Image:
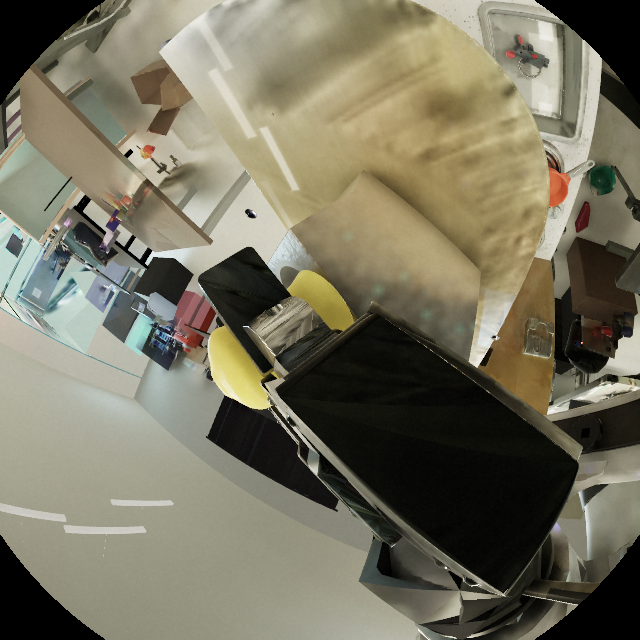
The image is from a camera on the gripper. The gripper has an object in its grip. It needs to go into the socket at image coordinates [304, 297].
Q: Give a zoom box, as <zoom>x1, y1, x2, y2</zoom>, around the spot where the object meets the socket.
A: <zoom>130, 210, 440, 520</zoom>
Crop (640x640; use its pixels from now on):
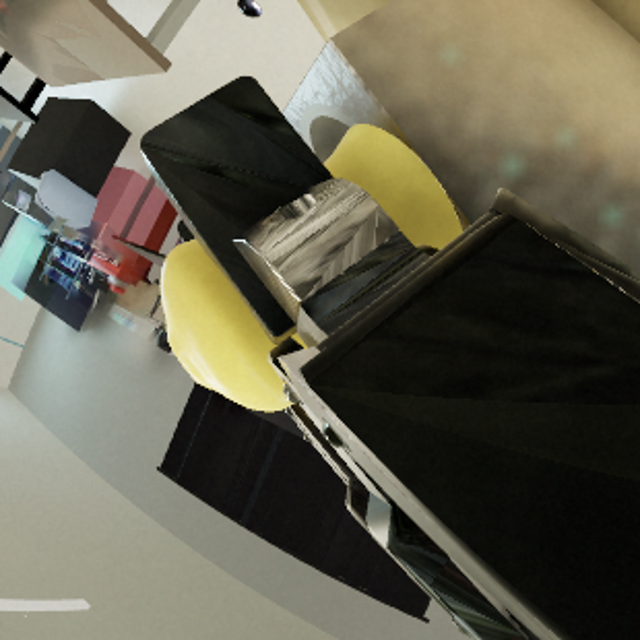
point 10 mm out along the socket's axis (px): (327, 207)
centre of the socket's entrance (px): (360, 180)
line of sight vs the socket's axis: 69.0°
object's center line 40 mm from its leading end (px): (226, 330)
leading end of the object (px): (402, 202)
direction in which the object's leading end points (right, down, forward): [0.75, -0.55, 0.37]
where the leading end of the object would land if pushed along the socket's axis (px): (418, 188)
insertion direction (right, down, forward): [0.71, -0.62, 0.35]

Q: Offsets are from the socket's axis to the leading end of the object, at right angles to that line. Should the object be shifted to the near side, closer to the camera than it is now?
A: No
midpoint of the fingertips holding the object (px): (206, 163)
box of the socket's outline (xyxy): [309, 116, 416, 241]

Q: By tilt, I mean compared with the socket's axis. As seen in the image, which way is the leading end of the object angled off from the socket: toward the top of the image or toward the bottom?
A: bottom

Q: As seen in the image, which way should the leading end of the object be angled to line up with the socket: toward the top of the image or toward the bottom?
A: top
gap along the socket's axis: 4 mm
